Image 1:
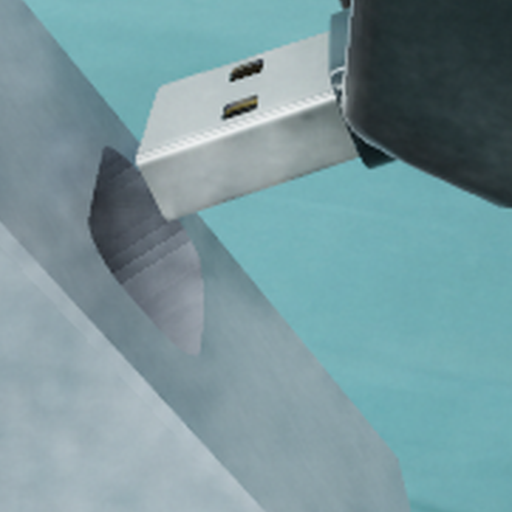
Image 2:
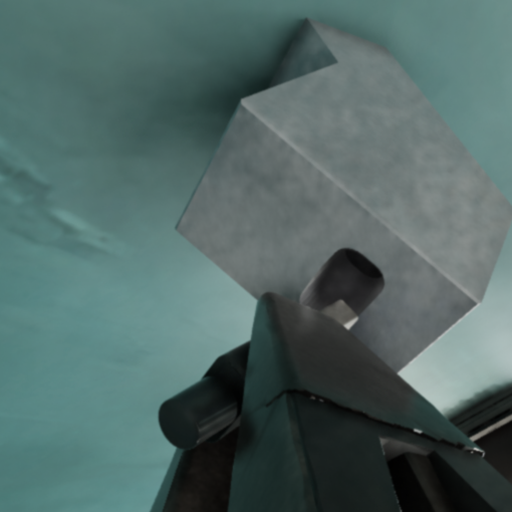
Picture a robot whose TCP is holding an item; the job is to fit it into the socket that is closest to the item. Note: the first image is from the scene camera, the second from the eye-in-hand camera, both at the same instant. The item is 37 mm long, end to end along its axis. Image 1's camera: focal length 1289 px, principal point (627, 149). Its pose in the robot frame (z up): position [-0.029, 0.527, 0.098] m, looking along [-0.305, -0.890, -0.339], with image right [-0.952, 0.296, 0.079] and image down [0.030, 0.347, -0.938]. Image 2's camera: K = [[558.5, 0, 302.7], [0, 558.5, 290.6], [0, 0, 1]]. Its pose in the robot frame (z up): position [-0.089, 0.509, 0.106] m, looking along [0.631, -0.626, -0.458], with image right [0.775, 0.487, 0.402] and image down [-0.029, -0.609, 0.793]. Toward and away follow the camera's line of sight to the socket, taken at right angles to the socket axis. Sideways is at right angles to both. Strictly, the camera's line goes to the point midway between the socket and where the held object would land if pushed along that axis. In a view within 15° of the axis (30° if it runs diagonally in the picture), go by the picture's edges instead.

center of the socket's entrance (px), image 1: (151, 246)
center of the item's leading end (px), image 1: (164, 150)
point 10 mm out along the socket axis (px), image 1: (296, 155)
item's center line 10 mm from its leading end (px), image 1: (319, 99)
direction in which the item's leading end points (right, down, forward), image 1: [-0.94, 0.32, -0.07]
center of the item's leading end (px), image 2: (330, 330)
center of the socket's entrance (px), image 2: (339, 292)
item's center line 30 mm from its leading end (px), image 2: (215, 401)
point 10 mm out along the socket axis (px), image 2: (315, 322)
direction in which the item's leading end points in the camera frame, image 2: [0.52, -0.24, 0.82]
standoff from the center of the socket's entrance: 2.9 mm
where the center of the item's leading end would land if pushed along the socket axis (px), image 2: (336, 322)
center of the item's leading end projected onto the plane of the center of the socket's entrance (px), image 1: (123, 175)
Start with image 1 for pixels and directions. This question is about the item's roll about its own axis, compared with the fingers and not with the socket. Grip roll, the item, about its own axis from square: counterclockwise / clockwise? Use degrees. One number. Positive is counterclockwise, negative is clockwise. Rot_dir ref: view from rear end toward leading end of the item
1
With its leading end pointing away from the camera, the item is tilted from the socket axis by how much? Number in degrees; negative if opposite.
2
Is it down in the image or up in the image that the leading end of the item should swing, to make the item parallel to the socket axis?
down
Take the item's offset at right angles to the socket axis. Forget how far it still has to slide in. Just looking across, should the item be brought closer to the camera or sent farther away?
closer
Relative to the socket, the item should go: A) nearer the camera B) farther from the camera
A
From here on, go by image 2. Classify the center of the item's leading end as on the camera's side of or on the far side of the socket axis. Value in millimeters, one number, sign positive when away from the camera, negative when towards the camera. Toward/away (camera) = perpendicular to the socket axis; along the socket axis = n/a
5.5
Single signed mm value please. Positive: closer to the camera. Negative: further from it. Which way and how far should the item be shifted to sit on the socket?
5.5
